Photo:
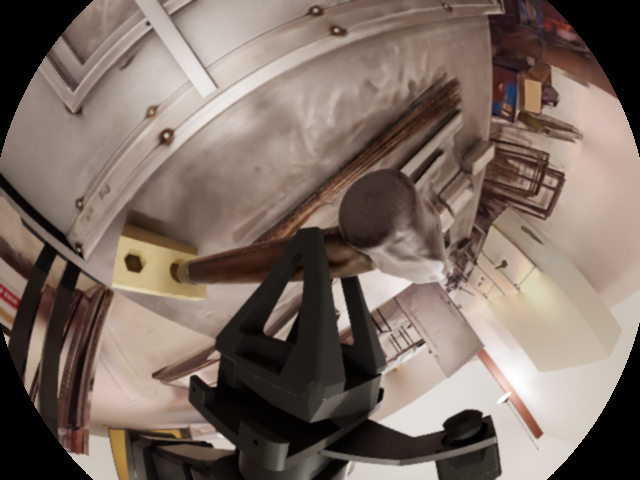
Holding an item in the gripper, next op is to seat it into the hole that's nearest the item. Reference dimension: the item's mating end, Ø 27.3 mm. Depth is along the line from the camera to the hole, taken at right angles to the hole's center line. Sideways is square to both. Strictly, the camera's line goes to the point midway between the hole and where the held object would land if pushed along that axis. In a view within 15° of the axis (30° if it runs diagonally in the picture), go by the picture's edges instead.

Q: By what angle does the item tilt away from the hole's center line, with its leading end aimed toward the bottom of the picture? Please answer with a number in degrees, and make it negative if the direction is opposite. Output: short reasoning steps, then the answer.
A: Leading end at [186, 273]
50 mm back along its center line: [205, 270]
If it were straight, that would be at [203, 264]
The difference has a component of 6.1 px toward the bottom of the picture
At about 1.0 px/mm, that's 6.1 / 1.0 = 6.1 mm
Its tail end leans asin(6.1 / 50) = 7° that way, so its leading end points toward the top of the picture
Answer: -7
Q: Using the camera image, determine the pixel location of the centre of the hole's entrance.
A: [180, 270]
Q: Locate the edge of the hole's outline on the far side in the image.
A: [190, 265]
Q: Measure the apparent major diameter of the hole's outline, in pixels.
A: 25
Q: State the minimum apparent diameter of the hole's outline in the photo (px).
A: 21
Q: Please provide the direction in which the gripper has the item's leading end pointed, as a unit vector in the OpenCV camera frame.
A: [-0.83, 0.16, 0.54]
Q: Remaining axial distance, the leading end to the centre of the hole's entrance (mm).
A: Can't tell exactly from this far: about 0 to 28 mm. A closer look would settle it.
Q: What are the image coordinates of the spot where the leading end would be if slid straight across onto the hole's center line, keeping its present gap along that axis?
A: [185, 268]
